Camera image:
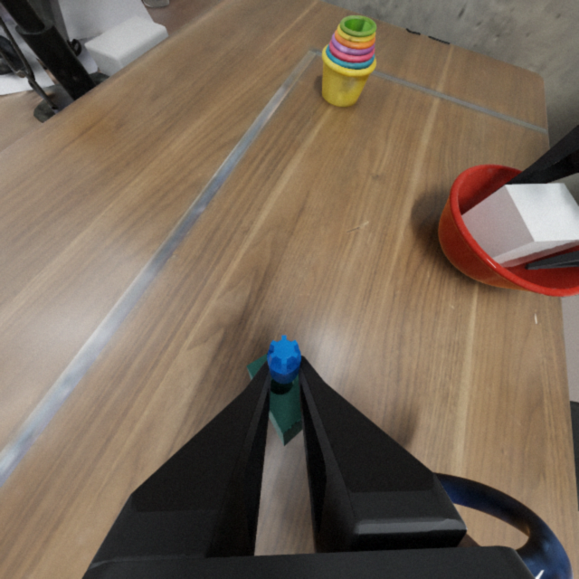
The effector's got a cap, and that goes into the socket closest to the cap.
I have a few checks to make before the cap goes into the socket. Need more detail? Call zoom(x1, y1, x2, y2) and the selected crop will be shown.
zoom(230, 330, 330, 430)
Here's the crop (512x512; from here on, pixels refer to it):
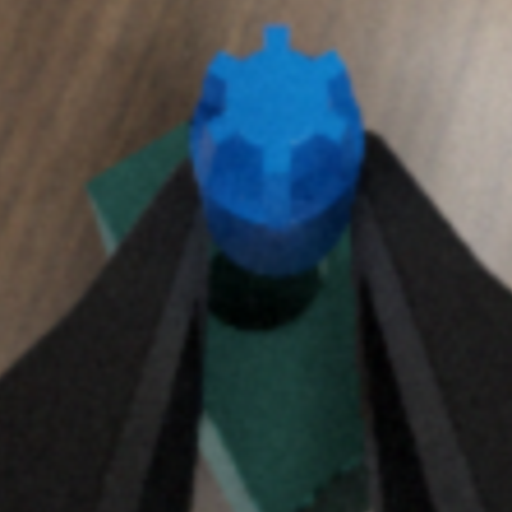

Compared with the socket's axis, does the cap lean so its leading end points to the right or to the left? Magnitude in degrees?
0 degrees

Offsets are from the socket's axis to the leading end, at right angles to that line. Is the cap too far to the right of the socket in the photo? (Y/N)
Y

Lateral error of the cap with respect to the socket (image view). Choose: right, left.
Right

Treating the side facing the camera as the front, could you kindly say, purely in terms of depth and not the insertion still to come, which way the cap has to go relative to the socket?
Toward the back

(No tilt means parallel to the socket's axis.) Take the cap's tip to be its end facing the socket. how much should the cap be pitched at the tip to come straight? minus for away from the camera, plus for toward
+7°

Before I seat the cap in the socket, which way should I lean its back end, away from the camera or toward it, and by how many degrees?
Away from the camera, by 7 degrees.
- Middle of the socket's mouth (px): x=258, y=255
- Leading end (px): x=278, y=196
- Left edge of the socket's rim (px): x=189, y=262
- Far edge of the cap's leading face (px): x=273, y=122
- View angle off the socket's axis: 22 degrees
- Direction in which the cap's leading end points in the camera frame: [-0.02, 0.67, 0.74]
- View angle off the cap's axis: 18 degrees
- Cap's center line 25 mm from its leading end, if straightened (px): x=274, y=80
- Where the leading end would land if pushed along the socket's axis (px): x=281, y=282
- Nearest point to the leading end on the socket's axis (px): x=252, y=167
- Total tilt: 7 degrees
